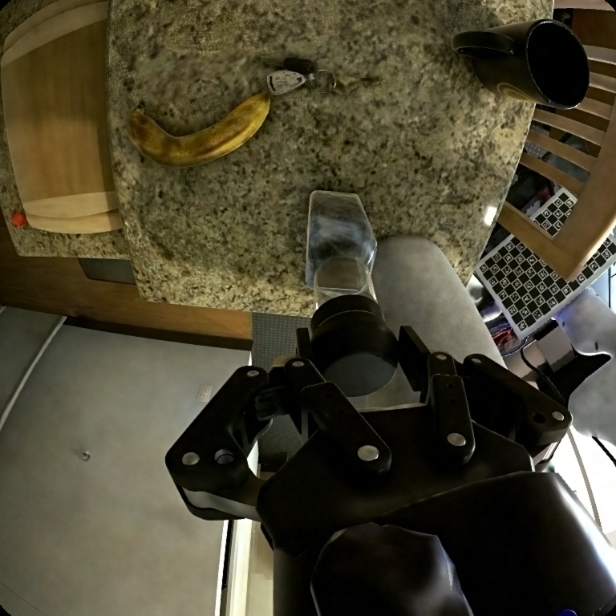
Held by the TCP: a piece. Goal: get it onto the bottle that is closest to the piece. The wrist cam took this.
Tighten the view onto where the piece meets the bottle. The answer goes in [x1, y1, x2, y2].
[260, 230, 400, 370]
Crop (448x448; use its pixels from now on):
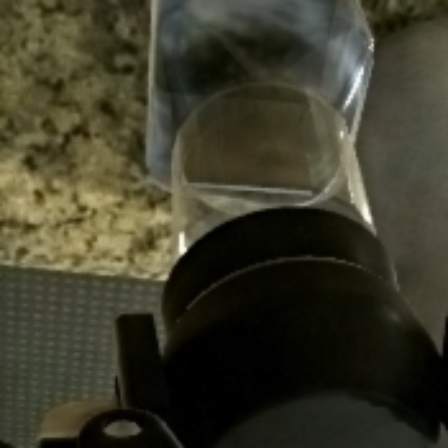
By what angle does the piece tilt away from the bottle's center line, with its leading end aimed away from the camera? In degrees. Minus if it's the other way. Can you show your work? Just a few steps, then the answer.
If it were straight, the piece would be seen about 45° from end-on
It's seen about 44° from end-on
Its tail end leans 45 - 44 = 1° towards the camera, so its leading end points away from the camera
=> +1
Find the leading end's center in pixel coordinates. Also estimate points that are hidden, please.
[279, 301]
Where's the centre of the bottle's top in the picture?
[277, 271]
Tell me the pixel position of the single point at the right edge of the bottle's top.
[378, 258]
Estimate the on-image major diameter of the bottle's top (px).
203 px
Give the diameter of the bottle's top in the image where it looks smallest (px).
149 px
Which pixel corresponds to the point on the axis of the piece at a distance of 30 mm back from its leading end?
[303, 415]
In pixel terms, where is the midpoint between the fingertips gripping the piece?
[297, 350]
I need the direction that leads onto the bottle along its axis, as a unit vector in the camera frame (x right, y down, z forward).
[0.02, -0.66, 0.75]
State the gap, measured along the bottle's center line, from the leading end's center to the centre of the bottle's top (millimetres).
11.1 mm
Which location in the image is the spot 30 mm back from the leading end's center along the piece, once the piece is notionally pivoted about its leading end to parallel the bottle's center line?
[293, 419]
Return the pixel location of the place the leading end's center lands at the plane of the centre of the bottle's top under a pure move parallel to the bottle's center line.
[275, 263]
